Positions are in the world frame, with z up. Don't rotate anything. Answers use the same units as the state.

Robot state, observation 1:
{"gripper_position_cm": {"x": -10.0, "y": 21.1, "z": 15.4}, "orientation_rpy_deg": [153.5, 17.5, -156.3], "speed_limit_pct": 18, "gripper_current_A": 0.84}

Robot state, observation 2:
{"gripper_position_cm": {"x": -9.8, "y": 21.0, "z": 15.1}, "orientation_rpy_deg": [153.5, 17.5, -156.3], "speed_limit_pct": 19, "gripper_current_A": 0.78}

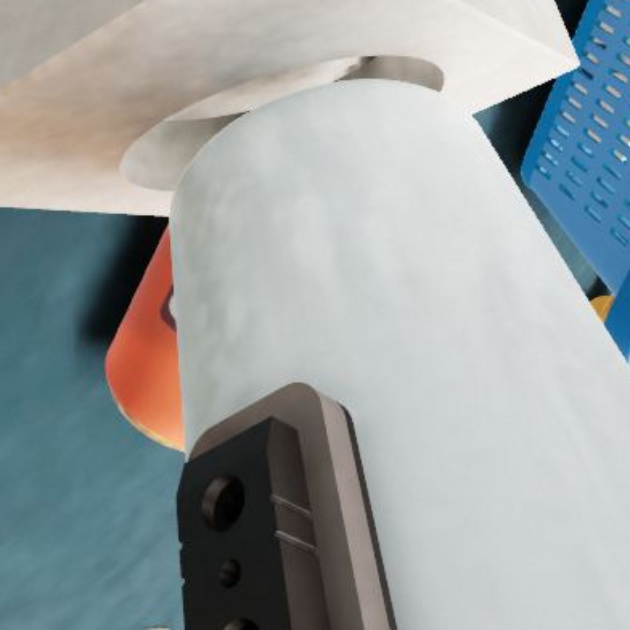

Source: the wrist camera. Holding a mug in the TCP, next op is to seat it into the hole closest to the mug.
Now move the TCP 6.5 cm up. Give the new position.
{"x": -9.8, "y": 21.0, "z": 21.6}
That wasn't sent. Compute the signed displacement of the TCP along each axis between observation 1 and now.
{"x": 0.2, "y": -0.1, "z": -0.3}
